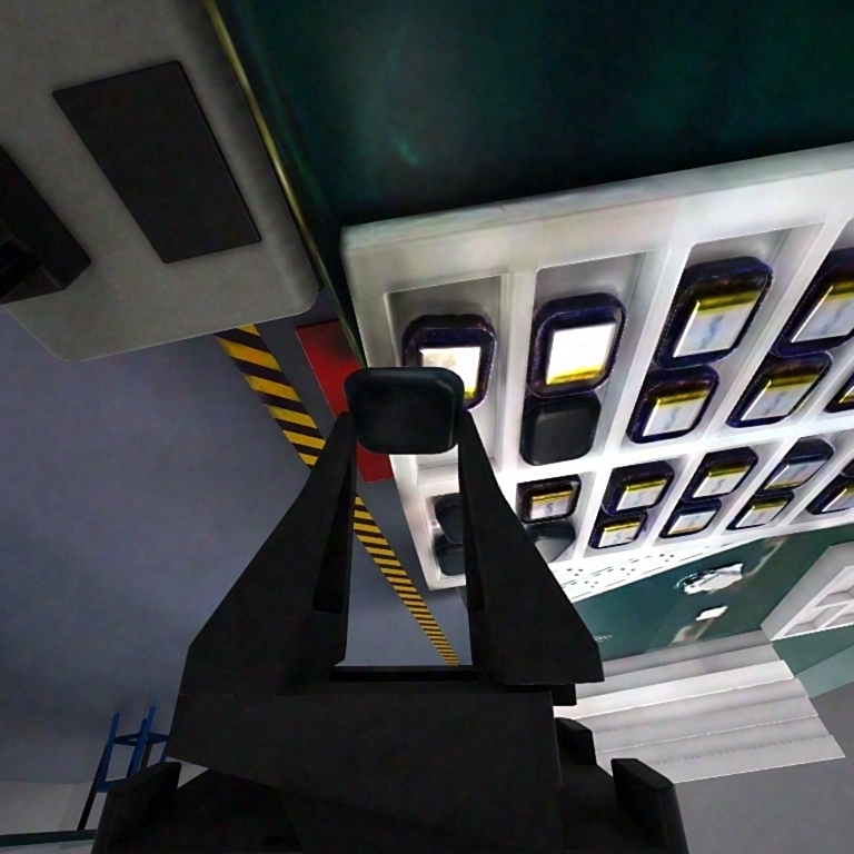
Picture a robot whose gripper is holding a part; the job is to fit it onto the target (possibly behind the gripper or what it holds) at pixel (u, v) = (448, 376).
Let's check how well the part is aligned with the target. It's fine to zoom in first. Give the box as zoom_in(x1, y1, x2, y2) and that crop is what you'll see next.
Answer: zoom_in(250, 210, 580, 540)
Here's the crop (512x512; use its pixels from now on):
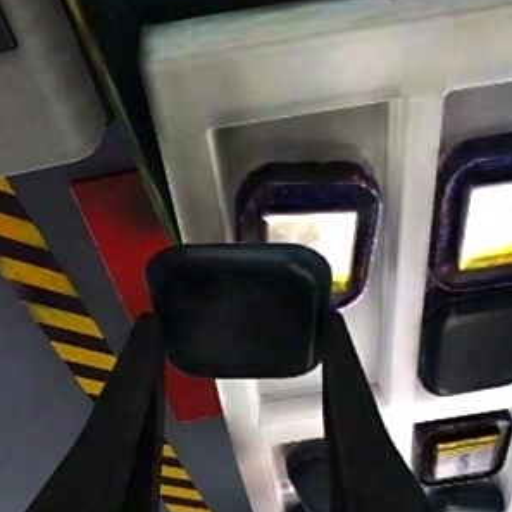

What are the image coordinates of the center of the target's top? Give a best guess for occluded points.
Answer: [307, 257]

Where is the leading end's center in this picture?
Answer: [242, 315]

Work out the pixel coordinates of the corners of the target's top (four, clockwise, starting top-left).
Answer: [257, 215], [361, 209], [350, 293], [258, 300]

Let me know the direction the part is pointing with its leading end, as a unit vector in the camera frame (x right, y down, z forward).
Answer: [0.00, -0.81, 0.59]

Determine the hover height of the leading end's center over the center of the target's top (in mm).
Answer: 32.9 mm

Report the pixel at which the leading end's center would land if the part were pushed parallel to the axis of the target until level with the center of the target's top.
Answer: [232, 226]

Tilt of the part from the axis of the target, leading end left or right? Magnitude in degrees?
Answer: right, 7°

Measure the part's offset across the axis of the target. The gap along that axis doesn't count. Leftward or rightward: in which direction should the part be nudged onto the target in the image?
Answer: Rightward

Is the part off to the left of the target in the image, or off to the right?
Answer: It's off to the left.

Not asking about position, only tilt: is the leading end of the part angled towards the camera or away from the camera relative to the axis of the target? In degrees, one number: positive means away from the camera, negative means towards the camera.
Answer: -7

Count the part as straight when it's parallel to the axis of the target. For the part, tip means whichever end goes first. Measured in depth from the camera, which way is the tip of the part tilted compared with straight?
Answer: Toward the camera

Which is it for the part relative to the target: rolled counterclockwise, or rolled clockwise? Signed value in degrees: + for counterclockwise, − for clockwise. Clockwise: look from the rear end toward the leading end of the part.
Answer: 2

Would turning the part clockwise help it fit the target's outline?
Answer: Yes.

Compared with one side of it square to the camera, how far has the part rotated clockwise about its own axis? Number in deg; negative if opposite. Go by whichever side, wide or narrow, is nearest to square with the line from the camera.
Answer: -4

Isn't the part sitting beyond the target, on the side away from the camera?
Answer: No

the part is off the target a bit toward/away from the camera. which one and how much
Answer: toward, 14.3 mm
